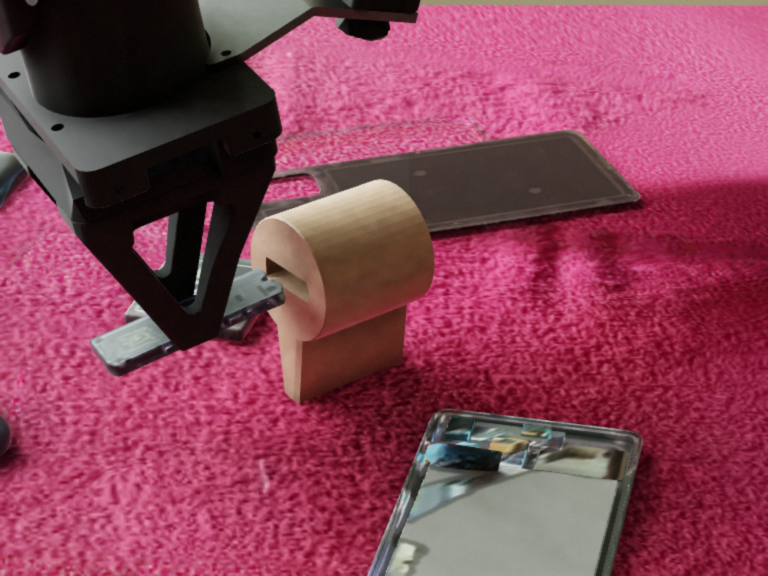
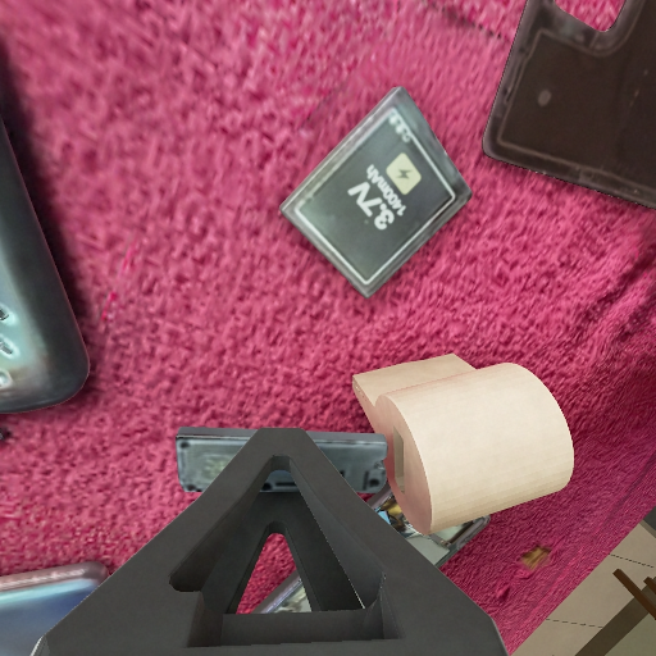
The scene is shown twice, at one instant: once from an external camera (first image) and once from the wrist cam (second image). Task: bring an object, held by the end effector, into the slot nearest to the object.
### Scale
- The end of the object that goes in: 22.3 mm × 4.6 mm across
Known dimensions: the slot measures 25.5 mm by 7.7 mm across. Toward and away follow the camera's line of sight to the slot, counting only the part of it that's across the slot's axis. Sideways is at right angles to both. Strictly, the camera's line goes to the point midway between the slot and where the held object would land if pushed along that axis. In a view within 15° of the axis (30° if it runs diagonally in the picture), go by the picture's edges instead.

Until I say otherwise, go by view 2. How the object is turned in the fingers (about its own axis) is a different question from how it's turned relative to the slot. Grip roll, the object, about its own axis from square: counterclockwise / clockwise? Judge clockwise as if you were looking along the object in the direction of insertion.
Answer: Counterclockwise

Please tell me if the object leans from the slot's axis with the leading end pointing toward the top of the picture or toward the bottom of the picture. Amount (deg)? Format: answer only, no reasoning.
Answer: Down, 15.8°

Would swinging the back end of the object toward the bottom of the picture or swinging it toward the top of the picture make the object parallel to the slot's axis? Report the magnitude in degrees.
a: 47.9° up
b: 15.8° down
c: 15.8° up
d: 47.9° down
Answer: b
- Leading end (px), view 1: [276, 282]
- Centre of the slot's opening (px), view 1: [287, 280]
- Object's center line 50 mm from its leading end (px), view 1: [144, 340]
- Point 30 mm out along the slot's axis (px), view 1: [214, 306]
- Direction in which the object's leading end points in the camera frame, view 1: [0.87, -0.39, 0.29]
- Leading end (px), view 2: [387, 464]
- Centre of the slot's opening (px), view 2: [398, 461]
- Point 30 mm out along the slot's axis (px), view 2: [310, 487]
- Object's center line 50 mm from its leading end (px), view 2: [231, 462]
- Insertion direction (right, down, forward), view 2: [0.96, -0.21, 0.20]
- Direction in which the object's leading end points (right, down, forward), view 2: [0.99, 0.05, 0.10]
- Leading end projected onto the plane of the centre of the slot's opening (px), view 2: [399, 461]
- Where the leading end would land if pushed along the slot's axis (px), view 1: [286, 279]

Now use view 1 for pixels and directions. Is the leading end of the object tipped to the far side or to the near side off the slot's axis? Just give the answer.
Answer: Near side

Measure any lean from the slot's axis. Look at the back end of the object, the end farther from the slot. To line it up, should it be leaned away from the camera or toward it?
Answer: Toward it

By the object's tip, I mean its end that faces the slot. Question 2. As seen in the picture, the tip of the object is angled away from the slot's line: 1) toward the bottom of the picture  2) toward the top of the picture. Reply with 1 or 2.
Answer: 2

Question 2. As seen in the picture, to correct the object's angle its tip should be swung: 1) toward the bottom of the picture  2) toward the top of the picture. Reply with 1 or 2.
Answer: 1
